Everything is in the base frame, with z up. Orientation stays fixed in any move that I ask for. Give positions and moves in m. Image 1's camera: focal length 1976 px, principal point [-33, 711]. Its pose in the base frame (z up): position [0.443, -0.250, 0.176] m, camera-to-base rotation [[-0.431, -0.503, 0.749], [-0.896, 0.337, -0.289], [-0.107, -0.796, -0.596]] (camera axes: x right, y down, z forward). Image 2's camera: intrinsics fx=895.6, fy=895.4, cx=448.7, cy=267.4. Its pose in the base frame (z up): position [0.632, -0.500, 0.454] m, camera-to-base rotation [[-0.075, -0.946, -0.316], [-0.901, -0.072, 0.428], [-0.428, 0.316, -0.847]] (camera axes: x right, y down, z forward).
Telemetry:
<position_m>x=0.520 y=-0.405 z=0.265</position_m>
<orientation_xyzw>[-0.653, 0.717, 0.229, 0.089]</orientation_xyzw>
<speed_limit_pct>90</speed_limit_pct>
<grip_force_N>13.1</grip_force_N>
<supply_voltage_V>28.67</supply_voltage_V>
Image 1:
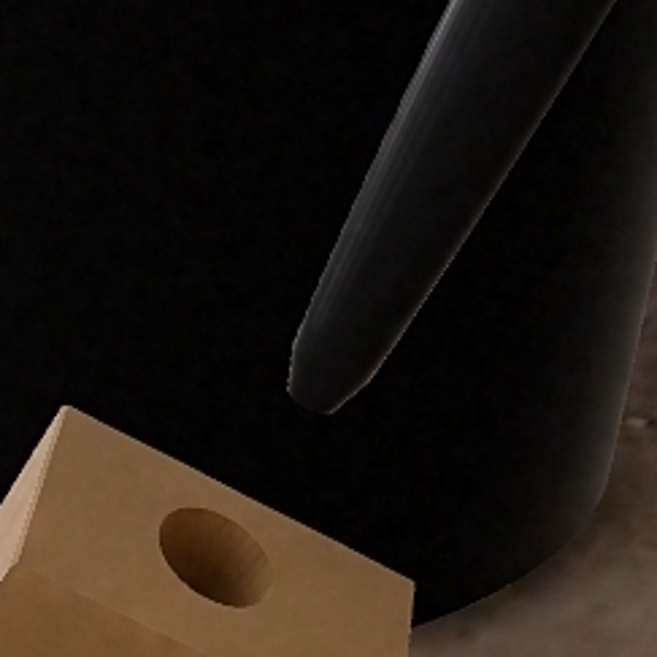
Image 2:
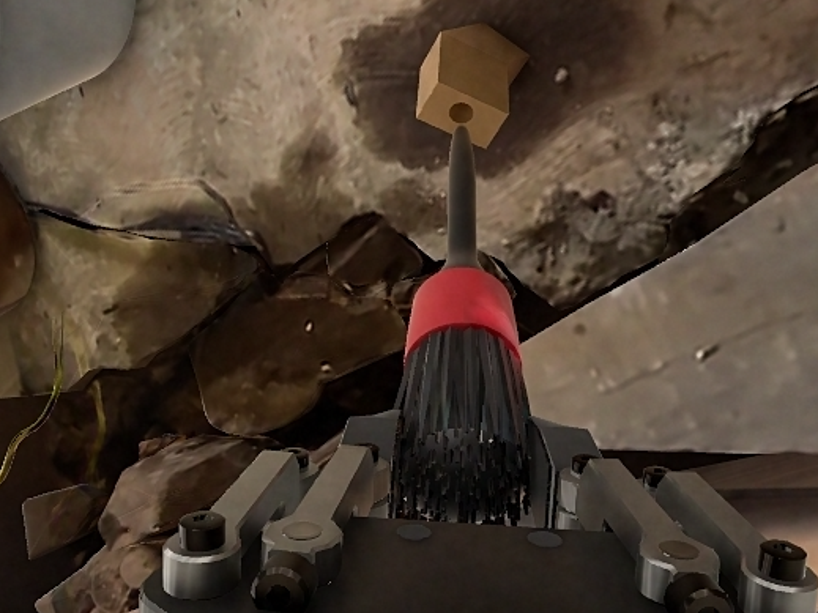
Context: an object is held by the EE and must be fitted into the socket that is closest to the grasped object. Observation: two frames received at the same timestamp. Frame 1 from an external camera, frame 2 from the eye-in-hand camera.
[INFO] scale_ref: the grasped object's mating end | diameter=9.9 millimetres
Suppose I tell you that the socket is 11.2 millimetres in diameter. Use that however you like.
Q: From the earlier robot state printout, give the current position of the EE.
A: x=0.520 y=-0.405 z=0.265
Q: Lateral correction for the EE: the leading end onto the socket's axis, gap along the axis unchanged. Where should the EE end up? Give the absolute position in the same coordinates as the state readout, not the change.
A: x=0.518 y=-0.404 z=0.264
